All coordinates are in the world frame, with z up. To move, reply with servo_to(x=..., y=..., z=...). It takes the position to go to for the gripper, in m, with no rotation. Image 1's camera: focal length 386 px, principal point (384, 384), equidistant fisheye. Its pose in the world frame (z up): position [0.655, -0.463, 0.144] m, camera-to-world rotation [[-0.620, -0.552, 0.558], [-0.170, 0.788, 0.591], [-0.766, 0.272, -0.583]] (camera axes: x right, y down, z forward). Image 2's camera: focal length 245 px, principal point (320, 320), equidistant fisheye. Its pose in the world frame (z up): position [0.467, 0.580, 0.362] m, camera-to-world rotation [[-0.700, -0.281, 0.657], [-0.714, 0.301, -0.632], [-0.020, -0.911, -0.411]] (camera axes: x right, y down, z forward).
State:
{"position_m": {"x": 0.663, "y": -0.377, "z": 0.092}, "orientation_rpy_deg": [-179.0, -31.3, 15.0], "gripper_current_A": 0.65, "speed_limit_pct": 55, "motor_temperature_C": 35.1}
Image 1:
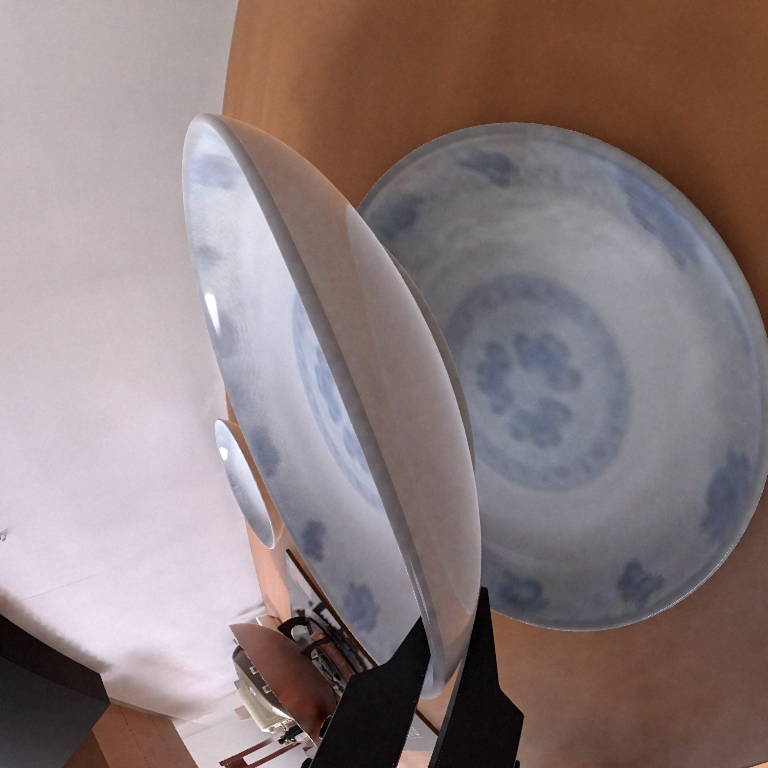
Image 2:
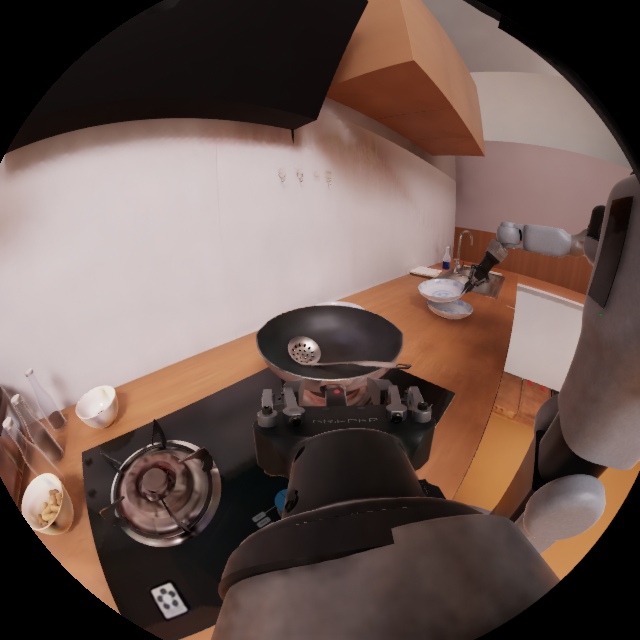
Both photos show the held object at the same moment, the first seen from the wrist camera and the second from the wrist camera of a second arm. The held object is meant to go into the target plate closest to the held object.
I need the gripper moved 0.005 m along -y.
servo_to(x=0.663, y=-0.382, z=0.092)
